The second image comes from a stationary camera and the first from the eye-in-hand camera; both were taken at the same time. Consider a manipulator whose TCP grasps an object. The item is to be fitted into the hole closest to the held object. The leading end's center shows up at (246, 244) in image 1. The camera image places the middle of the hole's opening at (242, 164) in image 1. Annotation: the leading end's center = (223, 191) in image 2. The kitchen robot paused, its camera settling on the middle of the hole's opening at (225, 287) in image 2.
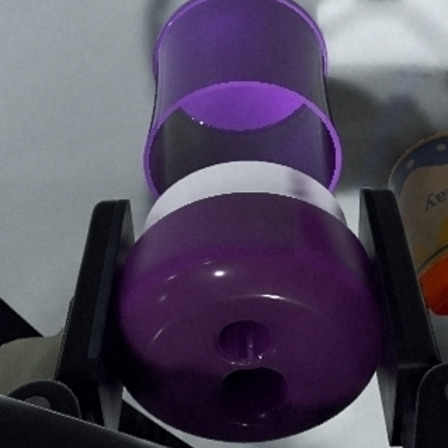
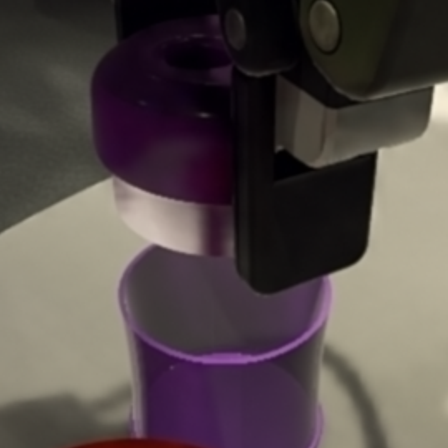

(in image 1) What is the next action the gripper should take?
It's lined up and straight, so push it straight in.
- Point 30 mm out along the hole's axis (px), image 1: (245, 270)
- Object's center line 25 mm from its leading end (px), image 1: (248, 355)
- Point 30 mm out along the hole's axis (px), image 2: (224, 157)
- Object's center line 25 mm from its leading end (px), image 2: (226, 64)
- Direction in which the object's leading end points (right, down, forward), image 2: [-0.07, 0.80, 0.59]
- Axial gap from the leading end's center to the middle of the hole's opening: 23.1 mm
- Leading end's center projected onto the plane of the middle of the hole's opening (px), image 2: (223, 288)
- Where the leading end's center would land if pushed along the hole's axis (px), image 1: (244, 165)
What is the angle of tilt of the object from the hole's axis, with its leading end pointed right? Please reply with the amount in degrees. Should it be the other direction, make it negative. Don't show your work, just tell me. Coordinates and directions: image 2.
-1
